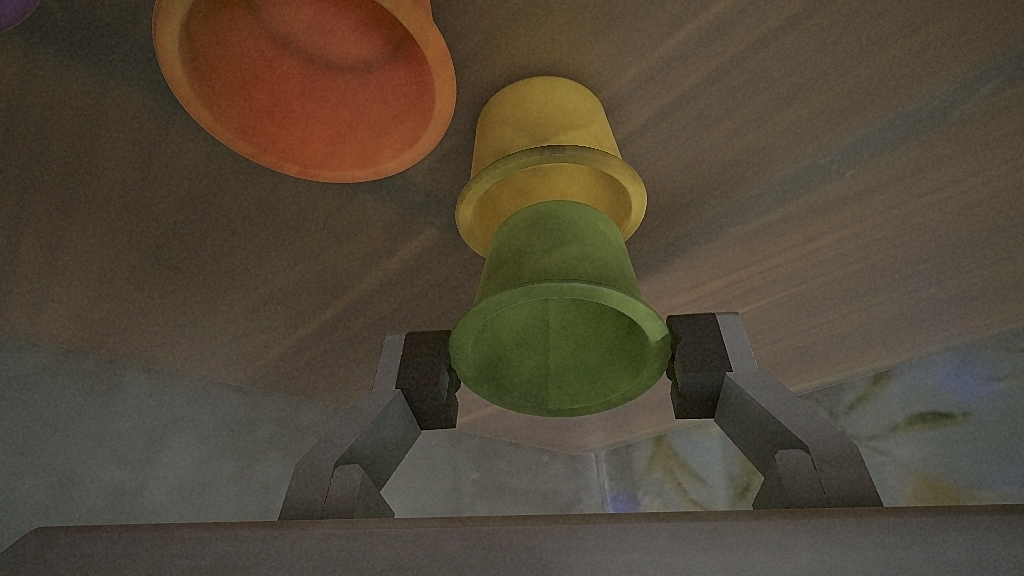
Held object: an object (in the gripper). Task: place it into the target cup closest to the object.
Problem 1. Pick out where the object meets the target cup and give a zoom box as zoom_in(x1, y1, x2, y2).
zoom_in(340, 80, 770, 510)
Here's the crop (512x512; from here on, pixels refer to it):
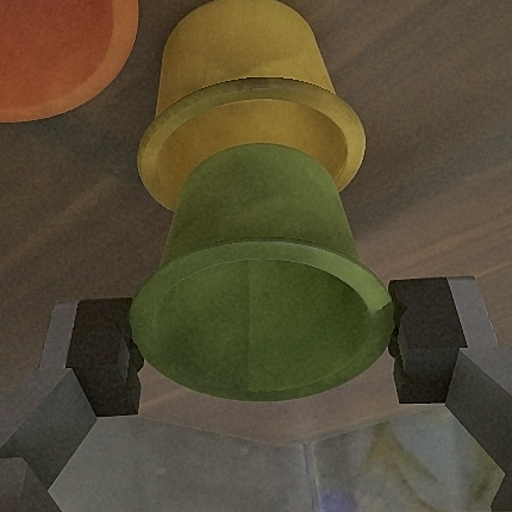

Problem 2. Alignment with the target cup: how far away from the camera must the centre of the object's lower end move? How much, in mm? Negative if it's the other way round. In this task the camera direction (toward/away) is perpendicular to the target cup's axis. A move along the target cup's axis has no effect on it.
4

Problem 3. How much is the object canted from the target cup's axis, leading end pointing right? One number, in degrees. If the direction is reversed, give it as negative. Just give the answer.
3.5

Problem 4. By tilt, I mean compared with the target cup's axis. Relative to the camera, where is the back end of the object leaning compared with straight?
Toward the camera

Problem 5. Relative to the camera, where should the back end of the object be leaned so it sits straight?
Away from the camera

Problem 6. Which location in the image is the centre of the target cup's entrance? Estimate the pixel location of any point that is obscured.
(251, 167)

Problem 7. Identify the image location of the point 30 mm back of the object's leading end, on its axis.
(260, 304)

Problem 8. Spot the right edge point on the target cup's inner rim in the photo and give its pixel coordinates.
(347, 155)

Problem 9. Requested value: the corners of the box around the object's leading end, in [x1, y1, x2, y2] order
[178, 139, 338, 258]

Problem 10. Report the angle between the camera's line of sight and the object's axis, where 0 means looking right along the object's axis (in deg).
41.8°
